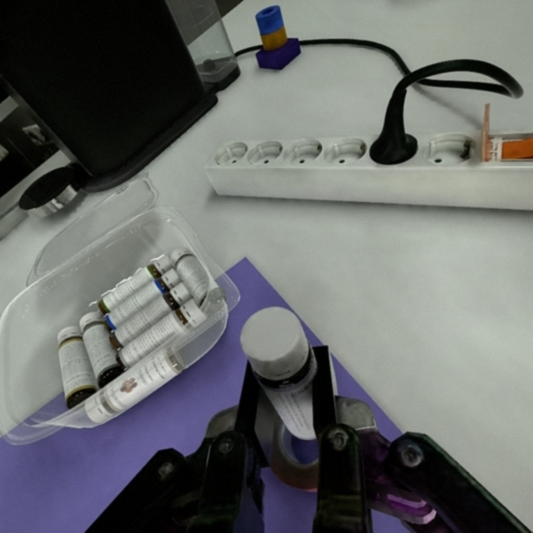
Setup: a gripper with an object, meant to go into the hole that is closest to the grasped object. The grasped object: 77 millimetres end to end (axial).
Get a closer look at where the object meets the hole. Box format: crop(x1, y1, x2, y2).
crop(220, 290, 420, 490)
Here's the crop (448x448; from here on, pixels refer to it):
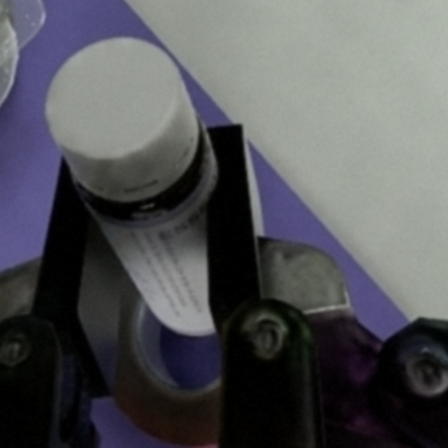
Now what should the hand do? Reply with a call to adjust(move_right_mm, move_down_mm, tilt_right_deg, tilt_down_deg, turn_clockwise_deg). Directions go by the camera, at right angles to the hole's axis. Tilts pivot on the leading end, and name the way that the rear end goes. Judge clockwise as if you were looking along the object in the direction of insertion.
adjust(-10.4, 3.1, -2, 8, 0)
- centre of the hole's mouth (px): [187, 328]
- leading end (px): [199, 283]
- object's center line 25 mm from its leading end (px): [177, 236]
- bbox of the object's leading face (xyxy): [147, 232, 252, 341]
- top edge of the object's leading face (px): [196, 231]
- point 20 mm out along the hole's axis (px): [169, 314]
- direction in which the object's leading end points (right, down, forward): [0.26, 0.68, 0.68]
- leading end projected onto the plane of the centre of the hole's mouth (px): [226, 312]
